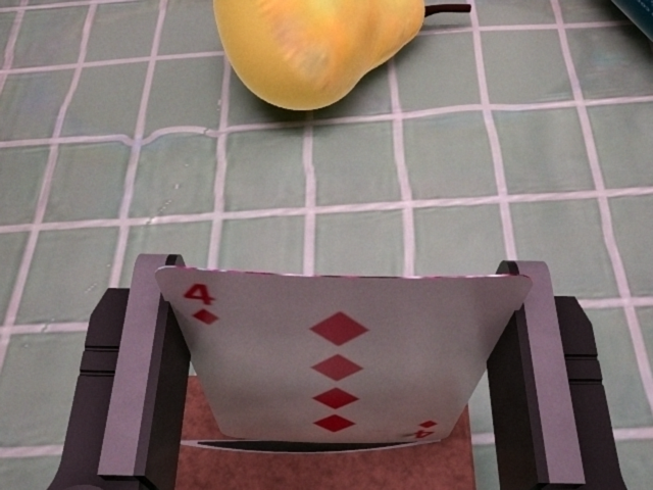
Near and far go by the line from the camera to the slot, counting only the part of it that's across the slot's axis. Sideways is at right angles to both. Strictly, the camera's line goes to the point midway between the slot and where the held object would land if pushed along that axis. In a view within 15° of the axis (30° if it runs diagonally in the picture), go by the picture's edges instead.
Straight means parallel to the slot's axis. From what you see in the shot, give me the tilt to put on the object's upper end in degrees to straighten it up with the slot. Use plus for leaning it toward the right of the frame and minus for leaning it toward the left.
-6°

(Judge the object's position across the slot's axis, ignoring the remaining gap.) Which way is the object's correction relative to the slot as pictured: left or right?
Left

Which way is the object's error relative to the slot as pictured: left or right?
Right

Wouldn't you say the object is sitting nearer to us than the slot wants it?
Yes

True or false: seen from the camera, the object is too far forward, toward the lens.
True

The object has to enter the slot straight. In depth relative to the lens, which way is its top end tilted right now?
Toward the lens

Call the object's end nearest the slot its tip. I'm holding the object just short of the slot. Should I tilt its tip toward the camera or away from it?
Toward the camera.
